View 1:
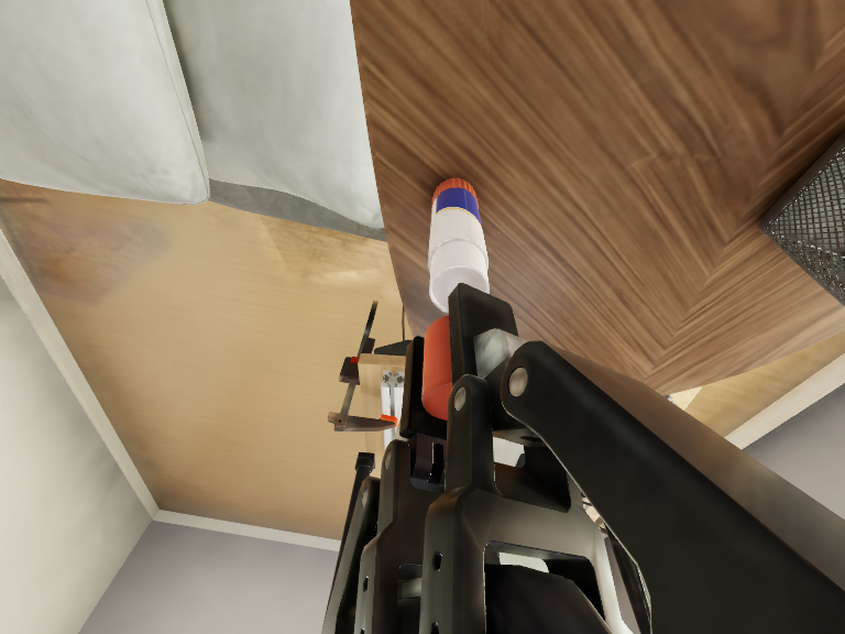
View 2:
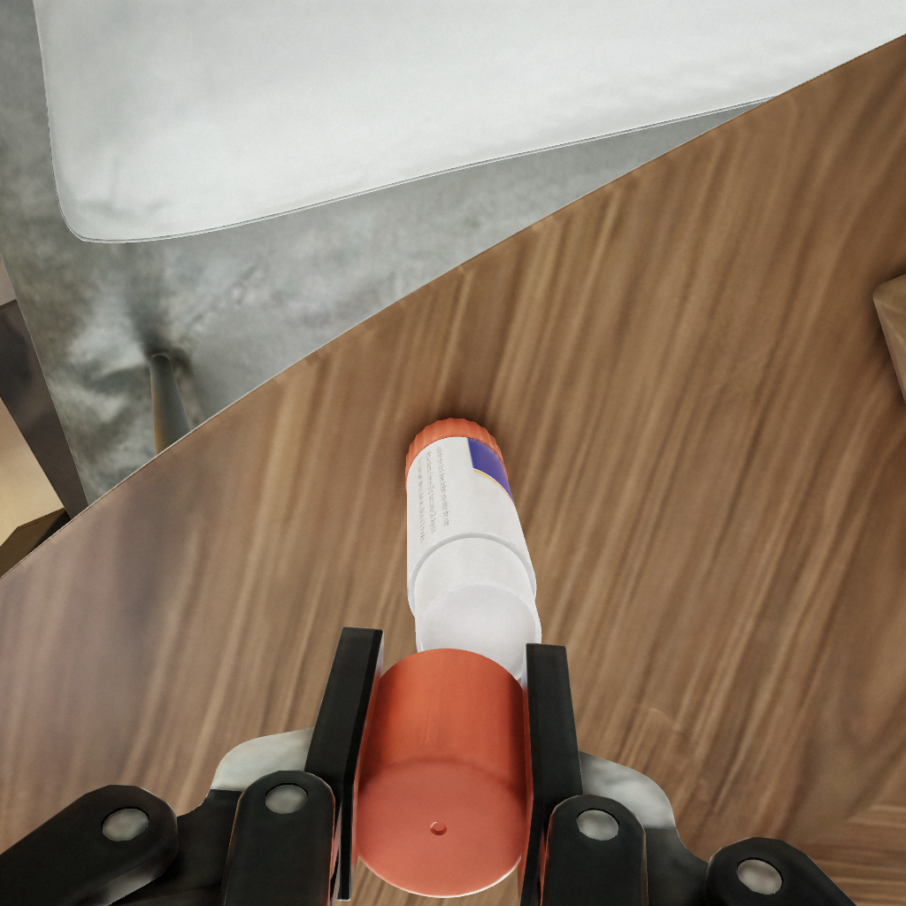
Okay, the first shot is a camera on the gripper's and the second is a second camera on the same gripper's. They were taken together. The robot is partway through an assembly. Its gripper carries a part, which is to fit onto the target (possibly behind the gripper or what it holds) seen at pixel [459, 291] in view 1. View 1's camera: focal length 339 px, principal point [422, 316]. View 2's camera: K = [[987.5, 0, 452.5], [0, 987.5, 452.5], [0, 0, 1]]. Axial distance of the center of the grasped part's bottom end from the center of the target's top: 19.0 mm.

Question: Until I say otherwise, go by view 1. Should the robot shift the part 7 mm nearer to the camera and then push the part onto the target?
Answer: No. Tilt the part's back end 6.8° nearer to the camera, pivoting on its leading end. Then make that move, and guide it straight on.
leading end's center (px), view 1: [462, 339]
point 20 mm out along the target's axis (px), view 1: [461, 325]
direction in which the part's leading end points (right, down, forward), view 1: [0.05, -0.71, 0.70]
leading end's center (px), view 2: [449, 716]
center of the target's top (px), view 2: [478, 638]
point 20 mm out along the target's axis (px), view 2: [488, 698]
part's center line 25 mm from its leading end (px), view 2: [438, 825]
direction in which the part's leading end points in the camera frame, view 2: [0.06, -0.37, 0.93]
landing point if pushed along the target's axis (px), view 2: [444, 657]
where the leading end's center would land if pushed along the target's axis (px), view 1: [460, 306]
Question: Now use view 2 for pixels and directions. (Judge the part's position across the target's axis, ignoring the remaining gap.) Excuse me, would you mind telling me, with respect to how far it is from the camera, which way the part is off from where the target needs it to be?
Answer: Too far from the camera
